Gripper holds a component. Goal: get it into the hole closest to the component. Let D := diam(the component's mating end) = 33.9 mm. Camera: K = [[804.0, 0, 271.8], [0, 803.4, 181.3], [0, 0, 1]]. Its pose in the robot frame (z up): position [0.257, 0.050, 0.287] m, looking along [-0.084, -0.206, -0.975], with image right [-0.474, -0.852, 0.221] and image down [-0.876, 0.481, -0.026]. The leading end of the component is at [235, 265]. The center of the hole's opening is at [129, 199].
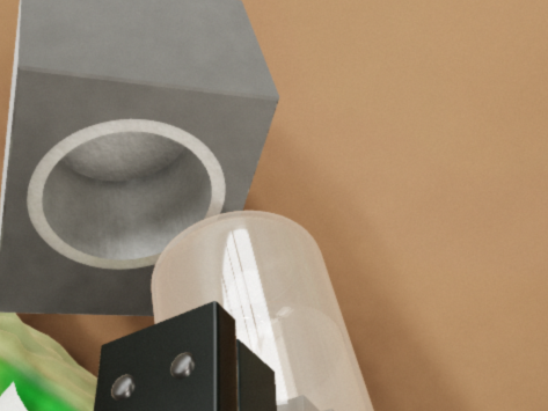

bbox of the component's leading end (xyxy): [154, 205, 314, 318]
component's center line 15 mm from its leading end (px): [248, 323]
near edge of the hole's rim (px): [113, 132]
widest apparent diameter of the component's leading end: 161 px
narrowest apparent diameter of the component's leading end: 110 px
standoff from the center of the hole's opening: 3.14 cm
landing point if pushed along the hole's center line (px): [211, 168]
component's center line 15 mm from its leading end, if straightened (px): [249, 322]

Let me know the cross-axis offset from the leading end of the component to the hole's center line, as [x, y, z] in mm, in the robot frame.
[2.6, 19.4, -5.1]

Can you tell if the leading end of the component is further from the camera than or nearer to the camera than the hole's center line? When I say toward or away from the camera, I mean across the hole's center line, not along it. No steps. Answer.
nearer

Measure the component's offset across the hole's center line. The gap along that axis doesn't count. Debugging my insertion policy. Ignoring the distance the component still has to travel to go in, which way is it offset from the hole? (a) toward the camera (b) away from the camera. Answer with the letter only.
a

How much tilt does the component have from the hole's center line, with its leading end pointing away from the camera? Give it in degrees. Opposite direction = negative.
-1

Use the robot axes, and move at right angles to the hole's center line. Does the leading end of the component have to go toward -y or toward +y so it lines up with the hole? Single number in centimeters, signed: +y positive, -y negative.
+1.94

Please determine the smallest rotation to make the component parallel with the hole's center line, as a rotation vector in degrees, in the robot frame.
[1, 0, 1]

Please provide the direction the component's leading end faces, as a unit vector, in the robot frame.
[0.59, -0.30, -0.75]

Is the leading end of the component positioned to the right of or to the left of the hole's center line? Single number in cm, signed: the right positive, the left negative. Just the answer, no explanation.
+1.96
